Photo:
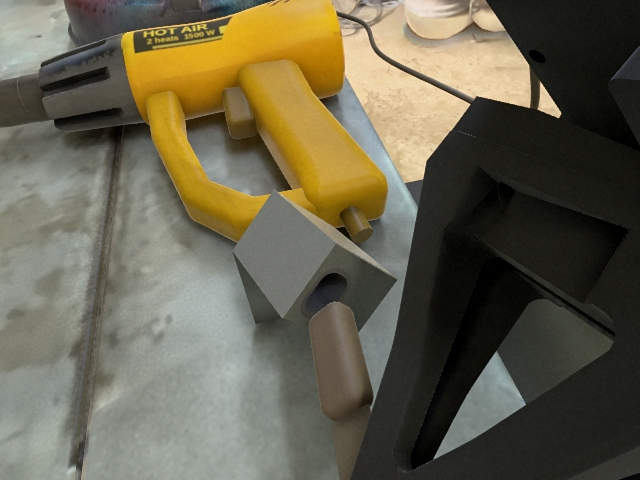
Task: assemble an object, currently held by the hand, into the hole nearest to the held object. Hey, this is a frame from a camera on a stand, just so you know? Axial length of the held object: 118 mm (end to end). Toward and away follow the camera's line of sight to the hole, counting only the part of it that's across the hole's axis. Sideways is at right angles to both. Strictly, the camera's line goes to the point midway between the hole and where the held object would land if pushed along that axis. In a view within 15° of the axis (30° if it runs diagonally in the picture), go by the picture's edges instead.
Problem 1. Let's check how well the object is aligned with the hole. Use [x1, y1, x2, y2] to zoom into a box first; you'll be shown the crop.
[260, 180, 560, 480]
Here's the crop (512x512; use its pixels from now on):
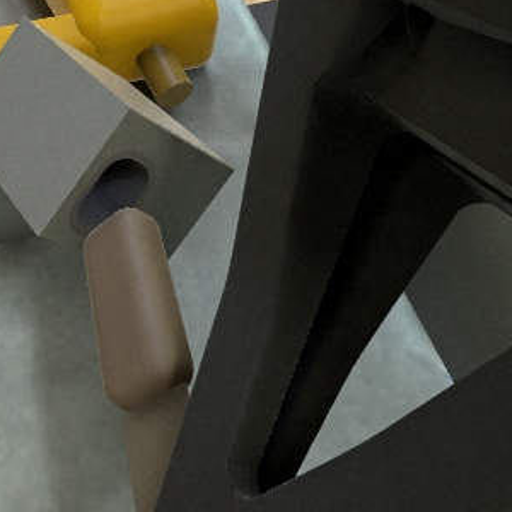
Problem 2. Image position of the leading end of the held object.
(118, 224)
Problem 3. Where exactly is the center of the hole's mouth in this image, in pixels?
(113, 196)
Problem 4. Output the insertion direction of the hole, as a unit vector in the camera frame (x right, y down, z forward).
[-0.50, -0.45, 0.74]
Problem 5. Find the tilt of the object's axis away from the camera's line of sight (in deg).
52
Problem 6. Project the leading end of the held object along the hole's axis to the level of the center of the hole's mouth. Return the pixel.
(98, 202)
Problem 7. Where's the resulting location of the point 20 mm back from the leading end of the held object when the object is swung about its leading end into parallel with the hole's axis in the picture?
(183, 296)
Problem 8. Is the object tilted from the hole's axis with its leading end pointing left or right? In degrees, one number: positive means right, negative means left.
24
